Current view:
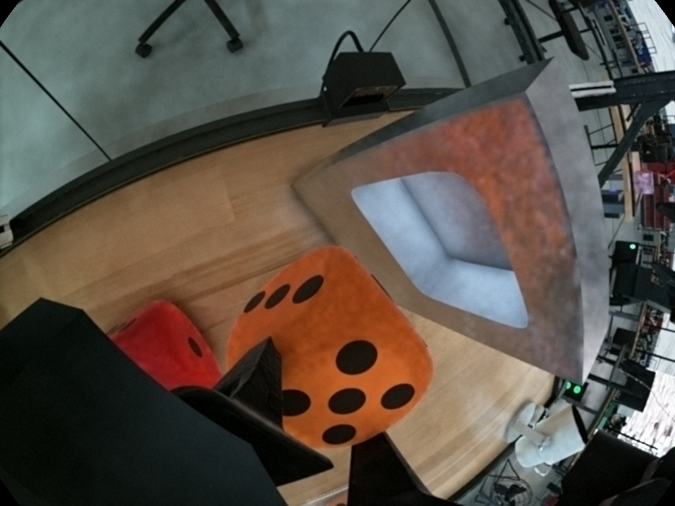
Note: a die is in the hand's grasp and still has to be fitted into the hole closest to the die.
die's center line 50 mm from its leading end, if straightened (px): [323, 370]
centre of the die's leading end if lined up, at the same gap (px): [402, 293]
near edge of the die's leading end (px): [390, 296]
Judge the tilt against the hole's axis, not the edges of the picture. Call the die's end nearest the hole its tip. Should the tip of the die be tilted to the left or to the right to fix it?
The tip should be tilted to the left.
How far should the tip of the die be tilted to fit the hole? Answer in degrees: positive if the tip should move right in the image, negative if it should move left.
-8.8°
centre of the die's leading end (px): [390, 300]
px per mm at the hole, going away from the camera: 0.9
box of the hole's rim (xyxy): [344, 165, 533, 334]
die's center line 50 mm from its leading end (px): [316, 357]
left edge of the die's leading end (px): [350, 250]
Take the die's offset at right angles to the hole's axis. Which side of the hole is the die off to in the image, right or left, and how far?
Left, 2.0 mm
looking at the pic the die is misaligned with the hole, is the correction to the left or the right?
to the right
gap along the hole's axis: 24.1 mm
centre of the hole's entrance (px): [435, 255]
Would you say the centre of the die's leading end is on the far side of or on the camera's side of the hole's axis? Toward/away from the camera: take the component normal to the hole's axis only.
far side
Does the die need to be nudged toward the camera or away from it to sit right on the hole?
Toward it
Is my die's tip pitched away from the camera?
No.
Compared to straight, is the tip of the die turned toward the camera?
Yes
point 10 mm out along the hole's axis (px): [422, 270]
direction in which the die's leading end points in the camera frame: [0.78, -0.62, -0.01]
